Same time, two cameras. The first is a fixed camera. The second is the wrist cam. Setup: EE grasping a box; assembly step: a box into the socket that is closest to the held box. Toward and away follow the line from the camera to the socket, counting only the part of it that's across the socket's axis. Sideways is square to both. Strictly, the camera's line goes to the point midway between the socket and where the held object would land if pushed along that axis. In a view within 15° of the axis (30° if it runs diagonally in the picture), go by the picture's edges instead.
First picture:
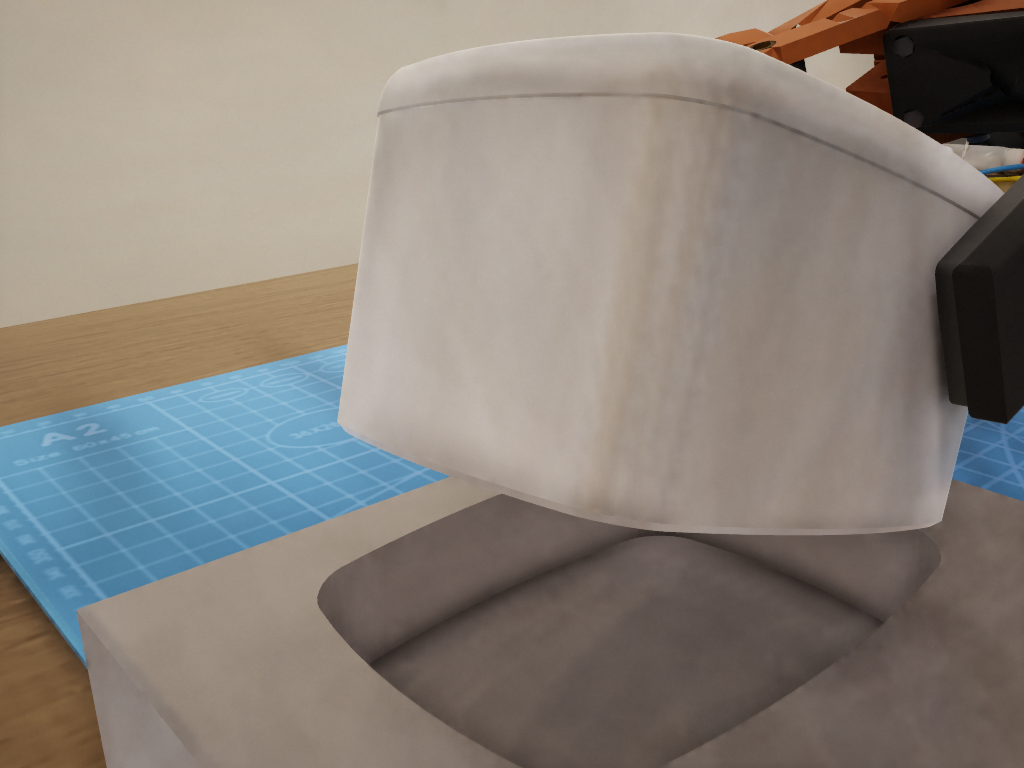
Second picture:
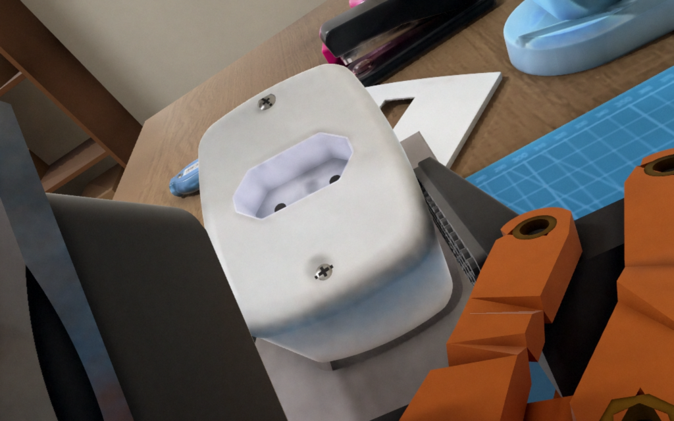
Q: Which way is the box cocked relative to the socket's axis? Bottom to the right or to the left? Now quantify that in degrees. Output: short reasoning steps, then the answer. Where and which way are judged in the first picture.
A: Bottom at (648, 476)
30 mm back along its center line: (689, 260)
If it were straight, that would be at (654, 261)
The difference has a component of 37.1 px to the right
At about 7.72 px/mm, that's 37.1 / 7.72 = 4.8 mm
Its back end leans asin(4.8 / 30) = 9° that way, so its bottom points to the left
=> Left, 9°
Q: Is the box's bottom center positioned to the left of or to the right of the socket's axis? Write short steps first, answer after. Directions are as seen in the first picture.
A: Bottom at (648, 476), socket at (636, 566)
Gap along the axis ≈ 13.5 mm
Pushed straight in, it lands at (646, 564)
Its miss has a component of 10.3 px to the right
Scale that way ≈ 7.14 px/mm
Offset = 10.3 / 7.14 = 1.4 mm
=> Right
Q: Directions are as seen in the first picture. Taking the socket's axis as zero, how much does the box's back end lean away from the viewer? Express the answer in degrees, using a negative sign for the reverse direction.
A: 17
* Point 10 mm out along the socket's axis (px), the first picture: (637, 502)
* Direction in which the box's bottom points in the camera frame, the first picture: [-0.18, 0.98, 0.06]
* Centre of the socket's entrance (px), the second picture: (364, 261)
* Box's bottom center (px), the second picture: (347, 242)
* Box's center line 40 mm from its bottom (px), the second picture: (301, 187)
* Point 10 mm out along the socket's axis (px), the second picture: (352, 245)
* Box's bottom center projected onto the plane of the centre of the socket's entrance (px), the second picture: (364, 264)
